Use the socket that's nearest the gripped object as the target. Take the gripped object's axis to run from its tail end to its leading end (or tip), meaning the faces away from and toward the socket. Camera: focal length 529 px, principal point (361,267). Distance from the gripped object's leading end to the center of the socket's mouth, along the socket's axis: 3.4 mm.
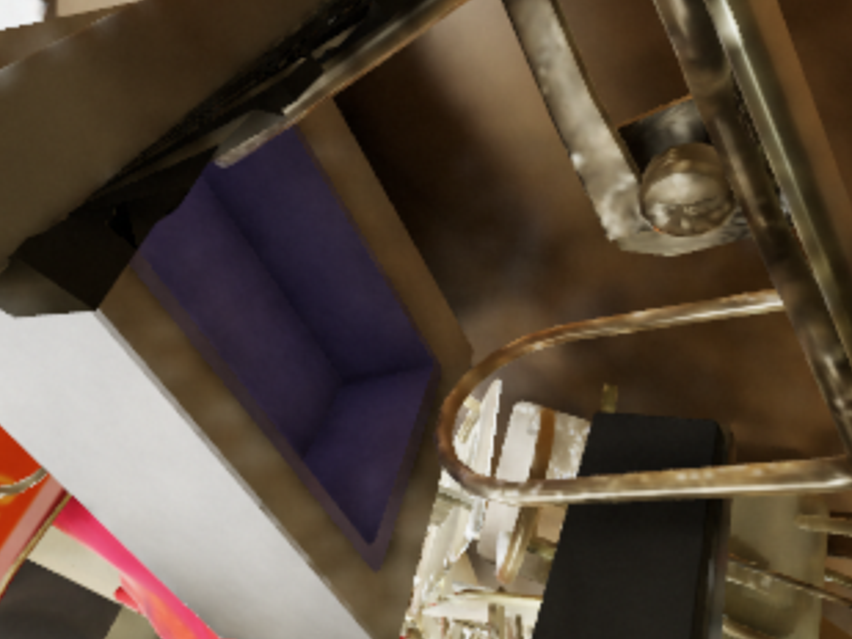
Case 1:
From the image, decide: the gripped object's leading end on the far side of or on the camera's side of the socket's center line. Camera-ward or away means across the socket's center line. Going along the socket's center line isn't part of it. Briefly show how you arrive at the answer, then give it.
Leading end at (355,286), socket at (312,297)
Gap along the axis ≈ 3.4 mm
Pushed straight in, it lands at (342,290)
Its miss has a component of 31.1 px away from the camera
Scale that way ≈ 2.93 px/mm
Offset = 31.1 / 2.93 = 10.6 mm
Final answer: far side

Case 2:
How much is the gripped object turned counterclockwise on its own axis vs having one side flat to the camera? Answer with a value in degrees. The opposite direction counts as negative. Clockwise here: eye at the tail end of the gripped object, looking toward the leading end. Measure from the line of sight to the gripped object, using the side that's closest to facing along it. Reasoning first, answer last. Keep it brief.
Across its leading end, its midline runs from (245,131) to (447,414)
Square to the camera, that would run from (302,115) to (410,460)
So it's rolled about 25° counterclockwise
Final answer: 25

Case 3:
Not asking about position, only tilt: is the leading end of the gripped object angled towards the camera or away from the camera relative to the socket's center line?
away
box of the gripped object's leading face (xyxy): [221, 117, 458, 438]
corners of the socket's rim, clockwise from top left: (75,169), (260,74), (434,363), (371,550)
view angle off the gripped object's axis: 45 deg
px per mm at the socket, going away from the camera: 3.2
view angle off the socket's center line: 52 deg
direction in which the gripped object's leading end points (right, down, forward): [-0.68, 0.24, 0.69]
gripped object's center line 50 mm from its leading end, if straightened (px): (610,205)
